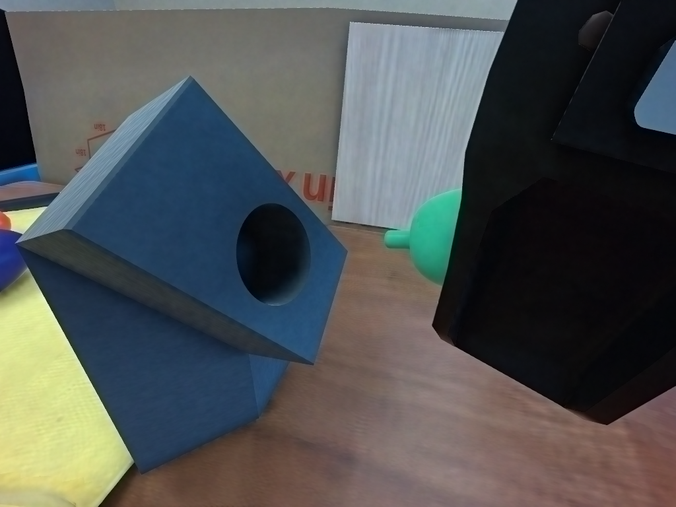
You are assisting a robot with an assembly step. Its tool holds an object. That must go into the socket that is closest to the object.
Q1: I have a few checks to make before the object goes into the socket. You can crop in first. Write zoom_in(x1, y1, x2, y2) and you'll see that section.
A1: zoom_in(190, 80, 530, 420)
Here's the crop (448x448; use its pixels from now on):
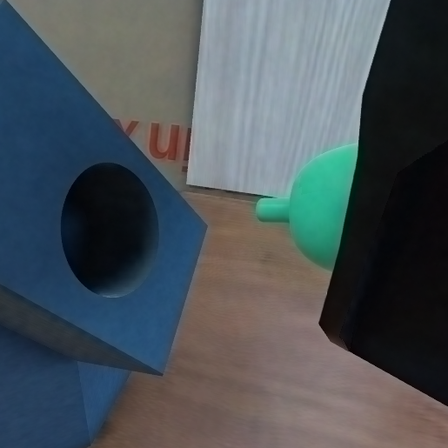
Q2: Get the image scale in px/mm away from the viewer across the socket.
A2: 3.5
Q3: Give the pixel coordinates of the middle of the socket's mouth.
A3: [116, 229]
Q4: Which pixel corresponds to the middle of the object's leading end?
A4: [258, 210]
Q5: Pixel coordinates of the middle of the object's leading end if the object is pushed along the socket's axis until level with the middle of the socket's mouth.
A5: [140, 220]
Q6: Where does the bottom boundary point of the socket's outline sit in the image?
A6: [122, 296]
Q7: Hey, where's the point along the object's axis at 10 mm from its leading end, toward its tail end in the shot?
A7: [314, 210]
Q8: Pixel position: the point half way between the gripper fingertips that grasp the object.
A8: [444, 285]
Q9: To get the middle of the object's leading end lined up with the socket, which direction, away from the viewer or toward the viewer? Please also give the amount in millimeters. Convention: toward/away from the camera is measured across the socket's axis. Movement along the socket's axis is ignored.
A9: Toward, 7.6 mm
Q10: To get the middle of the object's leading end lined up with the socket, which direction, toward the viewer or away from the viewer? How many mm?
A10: Toward, 7.6 mm
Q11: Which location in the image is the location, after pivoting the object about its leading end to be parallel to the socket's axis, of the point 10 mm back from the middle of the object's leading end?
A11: [312, 205]
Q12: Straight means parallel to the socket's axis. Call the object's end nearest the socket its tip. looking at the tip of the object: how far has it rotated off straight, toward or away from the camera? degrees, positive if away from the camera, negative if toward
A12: -6°
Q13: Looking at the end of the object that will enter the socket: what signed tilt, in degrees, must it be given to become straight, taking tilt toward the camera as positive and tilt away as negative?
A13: -6°
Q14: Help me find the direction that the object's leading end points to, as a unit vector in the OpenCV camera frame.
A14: [-0.88, -0.03, 0.47]
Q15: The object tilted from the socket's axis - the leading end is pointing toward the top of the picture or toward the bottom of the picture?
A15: Up
